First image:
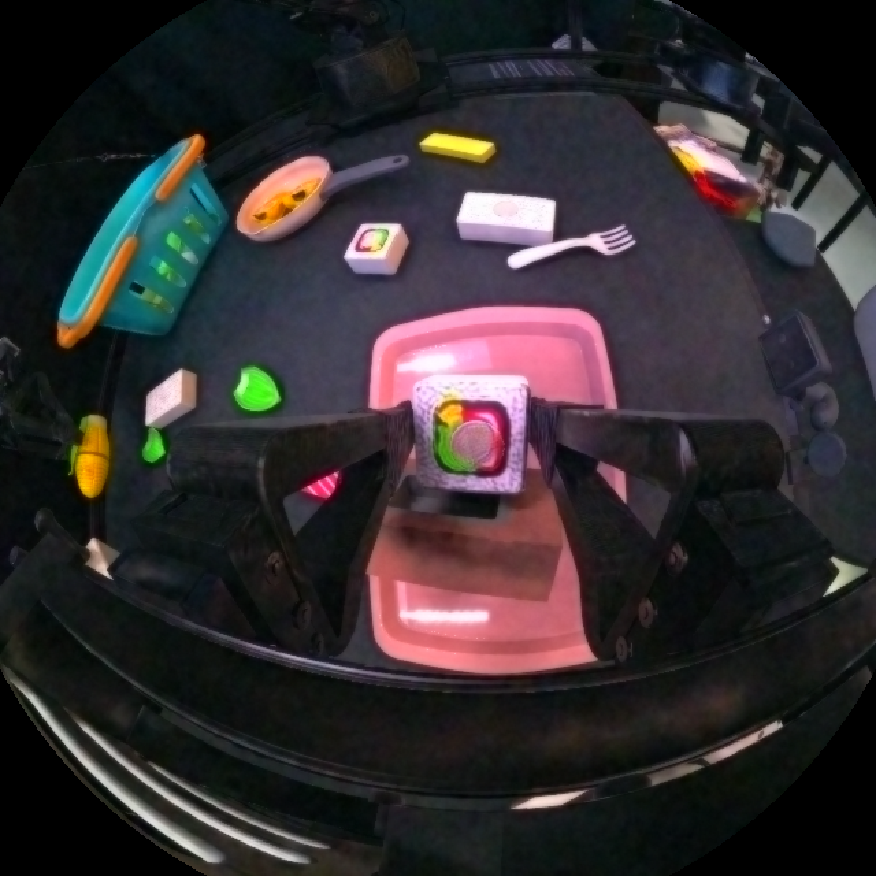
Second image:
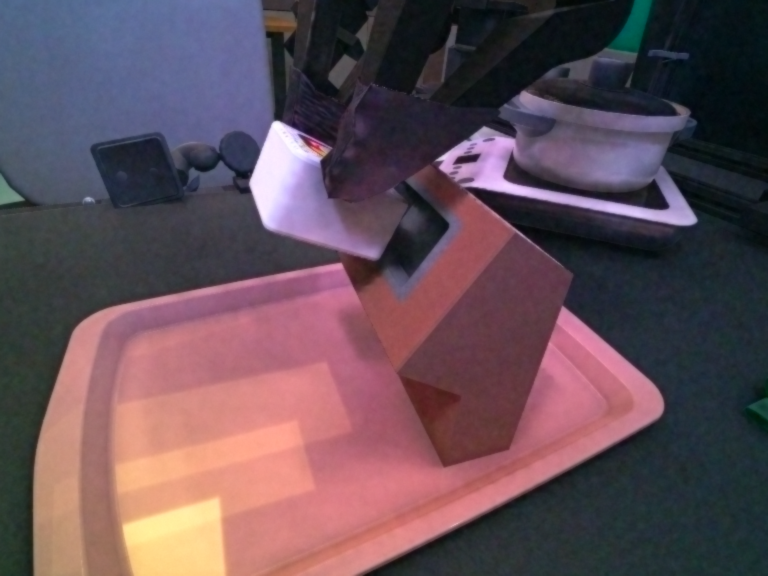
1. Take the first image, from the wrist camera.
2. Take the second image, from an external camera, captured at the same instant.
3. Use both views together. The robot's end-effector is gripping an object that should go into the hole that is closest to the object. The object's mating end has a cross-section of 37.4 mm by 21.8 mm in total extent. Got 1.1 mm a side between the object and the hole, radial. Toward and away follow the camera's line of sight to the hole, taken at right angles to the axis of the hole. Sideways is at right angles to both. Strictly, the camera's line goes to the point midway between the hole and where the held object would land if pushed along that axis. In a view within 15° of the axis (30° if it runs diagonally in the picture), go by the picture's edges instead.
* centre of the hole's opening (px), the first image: [446, 495]
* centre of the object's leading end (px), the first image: [472, 482]
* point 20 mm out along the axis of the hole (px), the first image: [446, 447]
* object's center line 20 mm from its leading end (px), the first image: [474, 429]
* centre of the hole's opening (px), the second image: [401, 228]
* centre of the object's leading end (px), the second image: [376, 211]
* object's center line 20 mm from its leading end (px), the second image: [323, 191]
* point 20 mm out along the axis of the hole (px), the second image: [353, 199]
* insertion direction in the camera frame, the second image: [0.75, 0.36, 0.56]
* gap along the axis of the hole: 0.6 cm
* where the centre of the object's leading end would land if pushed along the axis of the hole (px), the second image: [389, 219]
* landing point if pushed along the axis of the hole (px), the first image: [472, 495]
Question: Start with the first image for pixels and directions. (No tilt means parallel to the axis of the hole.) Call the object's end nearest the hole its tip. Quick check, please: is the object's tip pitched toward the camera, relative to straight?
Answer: Yes
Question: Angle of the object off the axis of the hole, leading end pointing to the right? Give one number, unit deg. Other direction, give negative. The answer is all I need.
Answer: -1
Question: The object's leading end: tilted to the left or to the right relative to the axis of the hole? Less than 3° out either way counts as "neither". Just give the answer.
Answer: neither
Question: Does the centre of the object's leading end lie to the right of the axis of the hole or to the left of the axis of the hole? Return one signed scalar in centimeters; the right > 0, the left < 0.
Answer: 1.0
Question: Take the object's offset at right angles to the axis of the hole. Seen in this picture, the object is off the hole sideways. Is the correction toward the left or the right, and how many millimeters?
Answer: Toward the left, 10 mm
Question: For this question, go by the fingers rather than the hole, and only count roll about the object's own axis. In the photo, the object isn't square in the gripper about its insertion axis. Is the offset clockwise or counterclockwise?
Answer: Clockwise
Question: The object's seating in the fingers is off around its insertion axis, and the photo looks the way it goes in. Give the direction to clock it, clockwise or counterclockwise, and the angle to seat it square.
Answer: counterclockwise, 7°
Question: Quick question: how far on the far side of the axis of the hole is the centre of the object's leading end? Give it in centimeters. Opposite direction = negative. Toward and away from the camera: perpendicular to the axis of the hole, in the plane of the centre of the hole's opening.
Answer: 0.0
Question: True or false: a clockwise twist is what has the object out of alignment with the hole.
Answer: False
